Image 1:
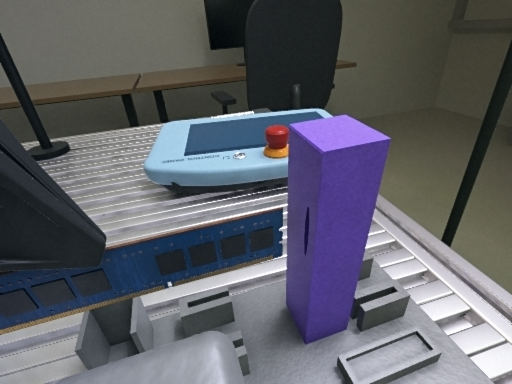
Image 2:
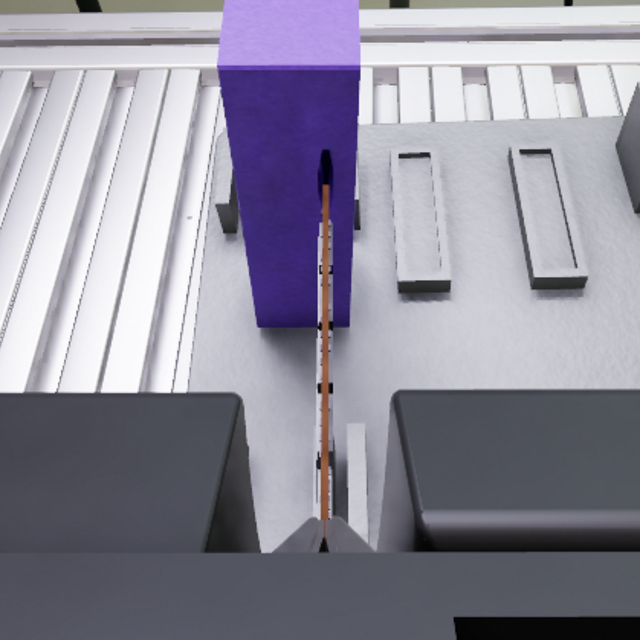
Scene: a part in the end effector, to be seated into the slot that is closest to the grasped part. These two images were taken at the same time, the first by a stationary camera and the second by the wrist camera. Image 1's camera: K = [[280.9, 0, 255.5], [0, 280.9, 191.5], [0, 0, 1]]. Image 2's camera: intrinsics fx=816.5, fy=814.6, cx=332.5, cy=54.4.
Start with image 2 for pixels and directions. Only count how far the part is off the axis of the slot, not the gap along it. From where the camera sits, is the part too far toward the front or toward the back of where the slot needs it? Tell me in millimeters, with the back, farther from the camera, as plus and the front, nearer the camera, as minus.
-4 mm
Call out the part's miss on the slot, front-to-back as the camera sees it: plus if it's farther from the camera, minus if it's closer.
-4 mm
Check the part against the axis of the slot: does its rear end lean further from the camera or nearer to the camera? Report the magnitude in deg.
nearer, 0.4 degrees
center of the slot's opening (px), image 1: (306, 232)
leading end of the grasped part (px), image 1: (282, 232)
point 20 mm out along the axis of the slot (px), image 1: (268, 242)
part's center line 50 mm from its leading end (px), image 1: (174, 260)
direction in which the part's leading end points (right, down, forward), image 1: [0.95, -0.20, 0.23]
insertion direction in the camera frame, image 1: [0.95, -0.21, 0.23]
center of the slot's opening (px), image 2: (325, 183)
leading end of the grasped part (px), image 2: (326, 218)
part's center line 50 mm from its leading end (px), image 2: (325, 426)
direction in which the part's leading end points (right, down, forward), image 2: [0.00, -0.74, 0.68]
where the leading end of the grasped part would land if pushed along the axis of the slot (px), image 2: (326, 175)
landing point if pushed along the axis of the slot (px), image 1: (307, 226)
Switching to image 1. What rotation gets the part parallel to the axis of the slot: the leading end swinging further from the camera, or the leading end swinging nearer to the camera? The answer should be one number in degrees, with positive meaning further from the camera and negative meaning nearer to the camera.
-0.2
